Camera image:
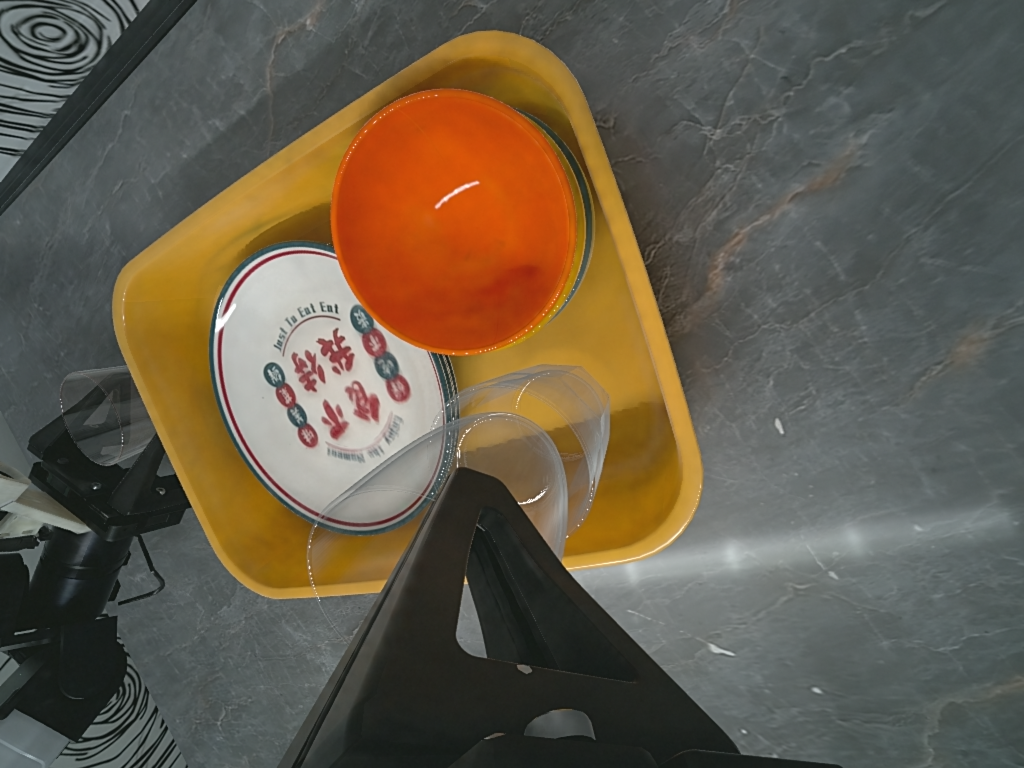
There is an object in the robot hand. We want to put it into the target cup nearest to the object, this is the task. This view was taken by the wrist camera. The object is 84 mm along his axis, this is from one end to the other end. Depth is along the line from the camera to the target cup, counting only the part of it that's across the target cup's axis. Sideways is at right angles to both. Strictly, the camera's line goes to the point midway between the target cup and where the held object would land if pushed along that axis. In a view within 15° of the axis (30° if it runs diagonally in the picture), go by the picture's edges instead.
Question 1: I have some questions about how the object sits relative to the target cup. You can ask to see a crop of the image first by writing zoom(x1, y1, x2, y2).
zoom(280, 250, 670, 640)
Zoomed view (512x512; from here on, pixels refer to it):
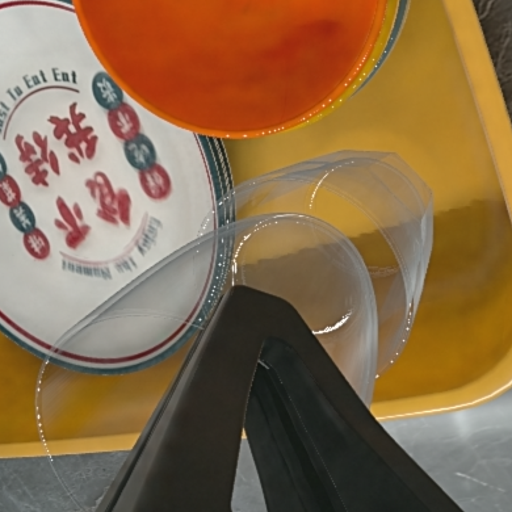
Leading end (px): (299, 278)
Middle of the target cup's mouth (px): (295, 289)
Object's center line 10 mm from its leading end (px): (289, 293)
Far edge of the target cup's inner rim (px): (233, 352)
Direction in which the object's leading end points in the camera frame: [0.31, -0.34, 0.89]
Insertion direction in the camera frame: [0.39, -0.26, 0.89]
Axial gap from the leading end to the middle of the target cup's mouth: 11 mm
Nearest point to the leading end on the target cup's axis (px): (282, 302)
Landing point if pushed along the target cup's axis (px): (312, 265)
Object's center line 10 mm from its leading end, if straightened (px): (287, 290)
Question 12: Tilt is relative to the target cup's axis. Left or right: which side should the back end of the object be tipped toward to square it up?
Left
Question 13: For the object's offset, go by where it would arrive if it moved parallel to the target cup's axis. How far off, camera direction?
12 mm too close to the camera.
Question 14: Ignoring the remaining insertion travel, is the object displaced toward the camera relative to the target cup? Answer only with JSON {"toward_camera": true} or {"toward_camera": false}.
{"toward_camera": true}
